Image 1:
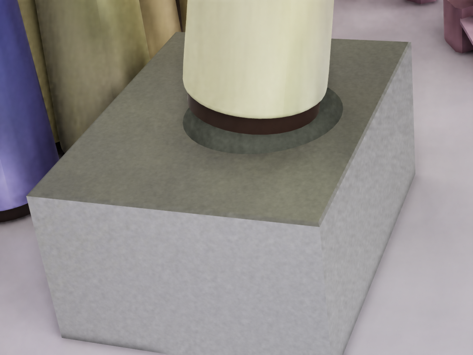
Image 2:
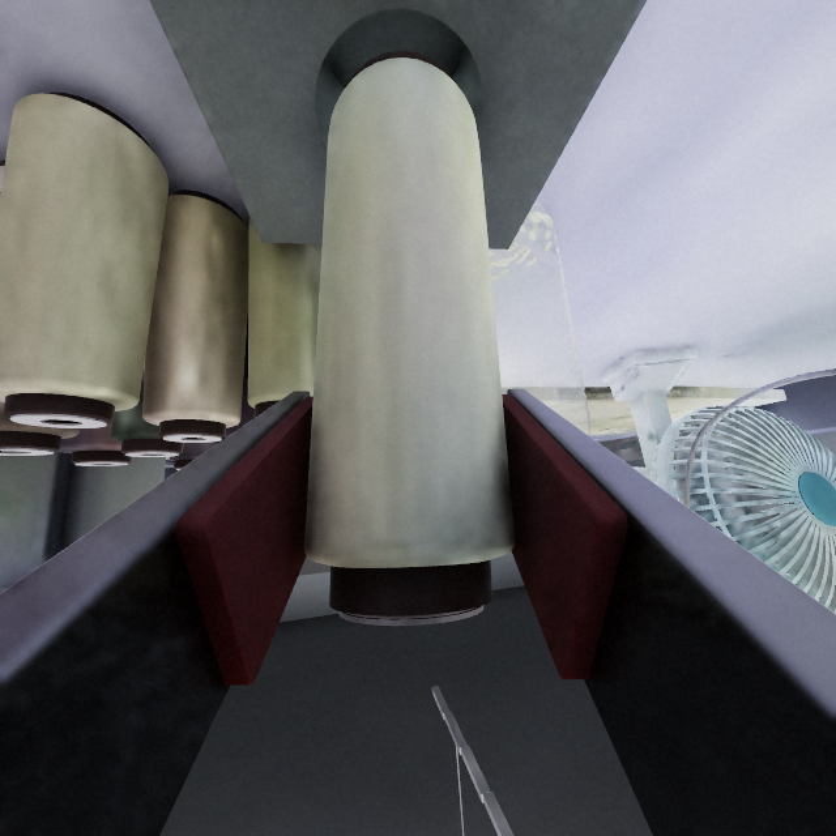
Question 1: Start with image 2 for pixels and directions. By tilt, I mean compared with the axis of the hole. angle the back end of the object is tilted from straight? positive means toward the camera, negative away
+9°

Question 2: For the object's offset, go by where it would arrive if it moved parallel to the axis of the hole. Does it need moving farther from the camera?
No.

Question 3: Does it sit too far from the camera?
Yes.

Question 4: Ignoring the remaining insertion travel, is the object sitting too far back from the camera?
Yes.

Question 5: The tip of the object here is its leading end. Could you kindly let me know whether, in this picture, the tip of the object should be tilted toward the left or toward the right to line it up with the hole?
The tip should be tilted toward the left.
